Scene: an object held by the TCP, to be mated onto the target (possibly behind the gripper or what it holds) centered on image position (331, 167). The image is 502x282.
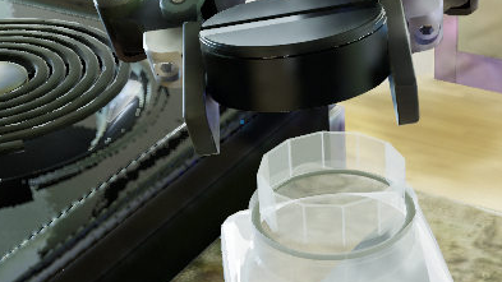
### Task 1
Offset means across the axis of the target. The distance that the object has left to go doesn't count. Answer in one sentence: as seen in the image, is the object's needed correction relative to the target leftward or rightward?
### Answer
Its needed correction is rightward.

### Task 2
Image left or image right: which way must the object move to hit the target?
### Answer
Image right

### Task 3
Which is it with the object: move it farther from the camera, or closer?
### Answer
Move it farther from the camera, 12 mm.

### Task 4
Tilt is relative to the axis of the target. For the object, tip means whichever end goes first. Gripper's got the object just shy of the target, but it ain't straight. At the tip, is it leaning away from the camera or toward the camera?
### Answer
Toward

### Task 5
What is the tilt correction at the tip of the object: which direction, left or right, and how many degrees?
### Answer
Left, 5°

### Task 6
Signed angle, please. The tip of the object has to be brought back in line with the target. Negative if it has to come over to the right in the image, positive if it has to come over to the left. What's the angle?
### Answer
5°

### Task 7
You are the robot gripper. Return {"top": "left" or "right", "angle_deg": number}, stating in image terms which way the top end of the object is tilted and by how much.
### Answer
{"top": "left", "angle_deg": 5}
